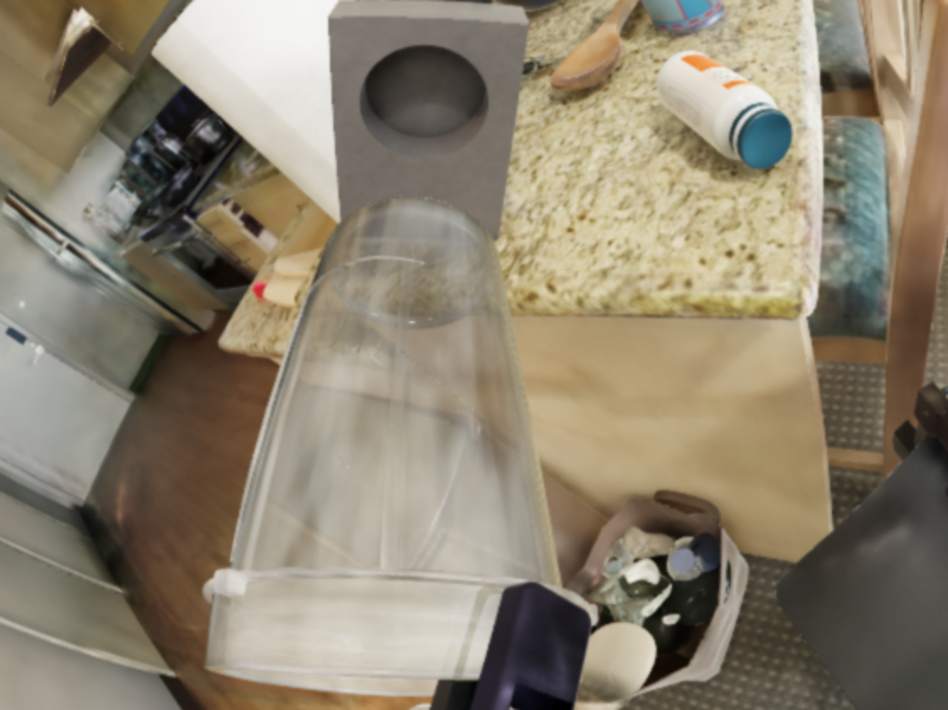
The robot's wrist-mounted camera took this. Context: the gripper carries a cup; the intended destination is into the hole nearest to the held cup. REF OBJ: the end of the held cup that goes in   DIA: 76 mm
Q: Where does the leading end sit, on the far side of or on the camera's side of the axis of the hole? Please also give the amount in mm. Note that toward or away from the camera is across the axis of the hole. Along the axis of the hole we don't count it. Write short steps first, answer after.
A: Leading end at (411, 262), hole at (423, 104)
Gap along the axis ≈ 160.8 mm
Pushed straight in, it lands at (423, 99)
Its miss has a component of 5.2 px towards the camera
Scale that way ≈ 1.39 px/mm
Offset = 5.2 / 1.39 = 3.7 mm
=> 3.7 mm to the camera's side
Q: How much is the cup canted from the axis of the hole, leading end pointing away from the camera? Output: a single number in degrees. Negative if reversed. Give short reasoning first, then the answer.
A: If it were straight, the cup would be seen about 41° from end-on
It's seen about 44° from end-on
Its rear end leans 44 - 41 = 3° away from the camera, so its leading end points towards the camera
=> -3
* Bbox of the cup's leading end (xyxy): [326, 193, 497, 318]
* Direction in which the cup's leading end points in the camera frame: [-0.03, -0.80, 0.59]
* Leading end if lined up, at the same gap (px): (411, 269)
